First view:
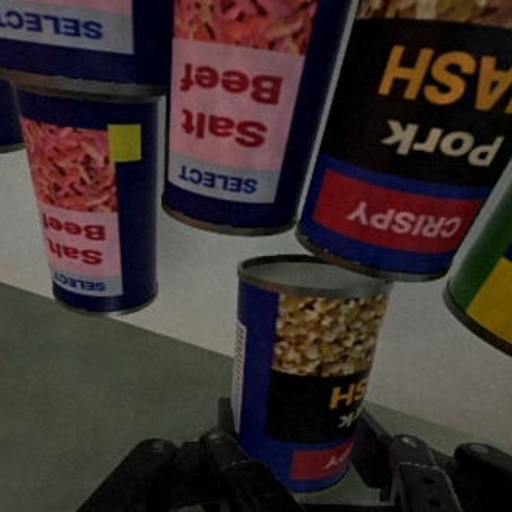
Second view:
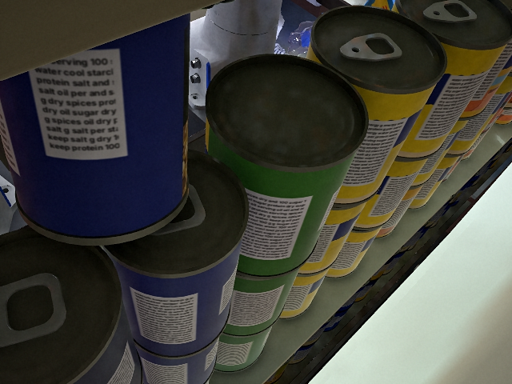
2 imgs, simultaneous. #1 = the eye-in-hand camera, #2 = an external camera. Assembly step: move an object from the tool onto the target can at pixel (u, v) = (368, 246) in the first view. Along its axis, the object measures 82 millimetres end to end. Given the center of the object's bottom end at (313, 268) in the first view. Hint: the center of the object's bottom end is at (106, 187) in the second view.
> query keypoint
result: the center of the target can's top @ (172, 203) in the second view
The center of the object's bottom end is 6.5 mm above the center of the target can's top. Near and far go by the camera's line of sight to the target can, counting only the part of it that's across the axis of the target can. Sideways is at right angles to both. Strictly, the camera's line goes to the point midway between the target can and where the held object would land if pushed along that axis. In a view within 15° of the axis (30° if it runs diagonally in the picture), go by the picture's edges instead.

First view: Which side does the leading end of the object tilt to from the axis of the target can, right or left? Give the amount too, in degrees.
Left, 9 degrees

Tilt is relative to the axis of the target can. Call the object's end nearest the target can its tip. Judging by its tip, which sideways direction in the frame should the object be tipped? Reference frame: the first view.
Right

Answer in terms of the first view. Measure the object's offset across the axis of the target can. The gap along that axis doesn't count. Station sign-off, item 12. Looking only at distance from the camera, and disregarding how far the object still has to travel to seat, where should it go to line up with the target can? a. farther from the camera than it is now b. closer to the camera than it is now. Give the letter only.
a

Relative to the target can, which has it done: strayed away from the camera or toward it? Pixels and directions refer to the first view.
toward

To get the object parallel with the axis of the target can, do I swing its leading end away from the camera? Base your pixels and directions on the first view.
No

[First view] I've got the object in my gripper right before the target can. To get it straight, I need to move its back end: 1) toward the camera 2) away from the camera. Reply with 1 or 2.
2

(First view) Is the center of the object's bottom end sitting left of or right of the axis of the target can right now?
Left

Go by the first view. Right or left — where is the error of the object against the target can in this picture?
Left
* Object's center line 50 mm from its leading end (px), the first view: (295, 391)
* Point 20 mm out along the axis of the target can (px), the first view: (349, 296)
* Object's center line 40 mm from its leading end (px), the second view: (93, 72)
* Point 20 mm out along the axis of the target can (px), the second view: (172, 165)
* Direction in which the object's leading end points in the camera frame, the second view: [-0.11, 0.78, 0.61]
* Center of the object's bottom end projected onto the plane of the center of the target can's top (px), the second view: (109, 199)
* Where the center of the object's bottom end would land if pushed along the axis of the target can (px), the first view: (318, 250)

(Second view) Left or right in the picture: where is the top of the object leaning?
Right
